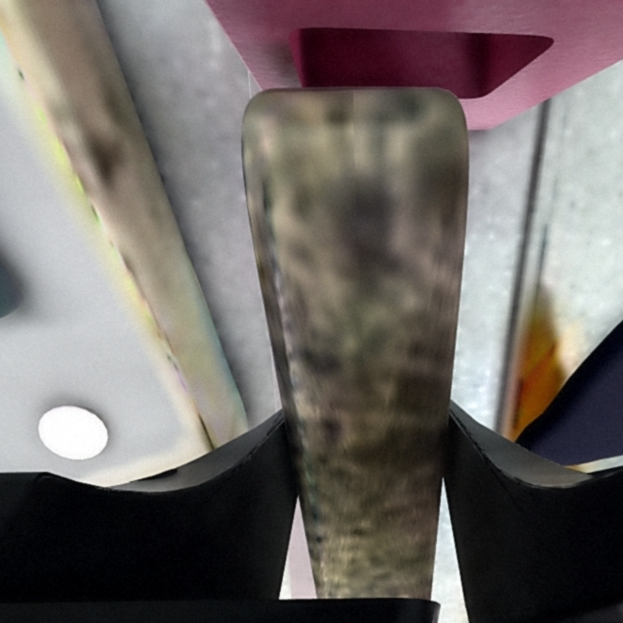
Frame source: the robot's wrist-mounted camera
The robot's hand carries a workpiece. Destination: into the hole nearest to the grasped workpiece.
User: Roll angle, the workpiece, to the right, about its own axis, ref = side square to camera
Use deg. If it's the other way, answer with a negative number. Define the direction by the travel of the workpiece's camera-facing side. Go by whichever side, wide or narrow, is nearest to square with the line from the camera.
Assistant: -3
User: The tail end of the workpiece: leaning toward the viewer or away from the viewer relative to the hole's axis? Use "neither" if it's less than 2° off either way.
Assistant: away
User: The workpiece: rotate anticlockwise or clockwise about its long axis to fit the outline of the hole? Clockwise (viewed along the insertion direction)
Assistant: clockwise
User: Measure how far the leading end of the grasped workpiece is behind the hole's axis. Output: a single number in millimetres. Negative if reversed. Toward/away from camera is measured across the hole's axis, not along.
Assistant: -3
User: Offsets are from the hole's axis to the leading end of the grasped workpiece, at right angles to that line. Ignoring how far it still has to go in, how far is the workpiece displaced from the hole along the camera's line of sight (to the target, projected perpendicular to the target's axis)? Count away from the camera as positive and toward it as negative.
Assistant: -3 mm
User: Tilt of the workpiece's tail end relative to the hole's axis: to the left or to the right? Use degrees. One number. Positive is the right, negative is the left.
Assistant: 0
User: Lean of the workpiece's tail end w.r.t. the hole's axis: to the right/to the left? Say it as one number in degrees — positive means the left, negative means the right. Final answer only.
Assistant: 0
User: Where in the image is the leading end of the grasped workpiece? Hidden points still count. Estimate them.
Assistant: (357,92)
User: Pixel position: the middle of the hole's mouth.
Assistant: (408,72)
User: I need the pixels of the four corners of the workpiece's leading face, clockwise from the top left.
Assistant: (246,84), (457,82), (436,98), (286,99)
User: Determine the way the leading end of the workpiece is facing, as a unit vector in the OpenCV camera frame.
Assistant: [-0.01, -0.86, -0.51]
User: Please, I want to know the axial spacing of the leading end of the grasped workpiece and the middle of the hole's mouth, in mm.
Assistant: 4
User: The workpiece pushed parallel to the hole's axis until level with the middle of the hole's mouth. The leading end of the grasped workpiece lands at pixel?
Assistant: (356,69)
